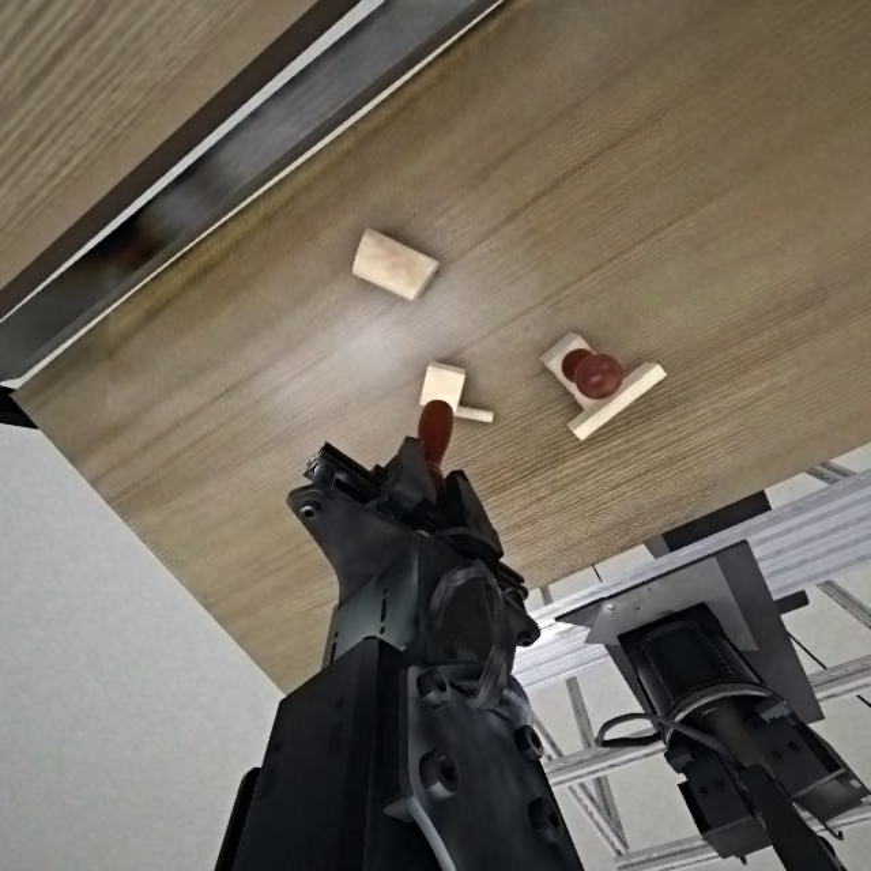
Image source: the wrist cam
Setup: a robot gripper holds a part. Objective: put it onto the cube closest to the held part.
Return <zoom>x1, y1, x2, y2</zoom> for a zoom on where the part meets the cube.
<zoom>370, 340, 530, 500</zoom>
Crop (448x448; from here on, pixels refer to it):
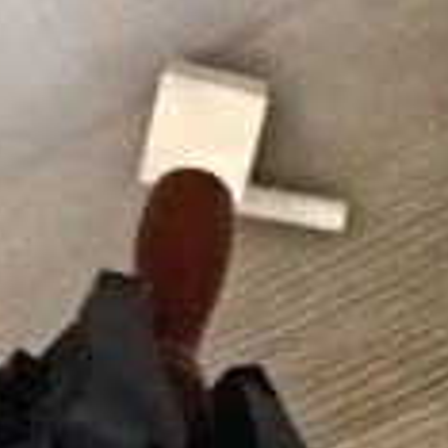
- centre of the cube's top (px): [202, 141]
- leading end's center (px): [191, 202]
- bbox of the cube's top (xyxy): [137, 73, 268, 206]
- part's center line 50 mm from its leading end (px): [164, 357]
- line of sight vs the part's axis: 31°
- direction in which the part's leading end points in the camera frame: [0.10, -0.56, 0.82]
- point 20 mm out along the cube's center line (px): [198, 158]
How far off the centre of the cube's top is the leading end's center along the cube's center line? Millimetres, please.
Unclear when looking along the axis: about 55 to 86 mm. A look from the side would help.
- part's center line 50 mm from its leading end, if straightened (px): [176, 286]
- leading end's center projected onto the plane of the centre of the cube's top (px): [205, 125]
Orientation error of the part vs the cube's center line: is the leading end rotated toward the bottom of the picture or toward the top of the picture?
up
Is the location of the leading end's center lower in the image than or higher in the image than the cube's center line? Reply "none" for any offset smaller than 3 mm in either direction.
higher
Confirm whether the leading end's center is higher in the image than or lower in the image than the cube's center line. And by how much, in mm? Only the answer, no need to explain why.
higher, 4.2 mm
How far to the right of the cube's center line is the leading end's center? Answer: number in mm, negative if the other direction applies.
1.0
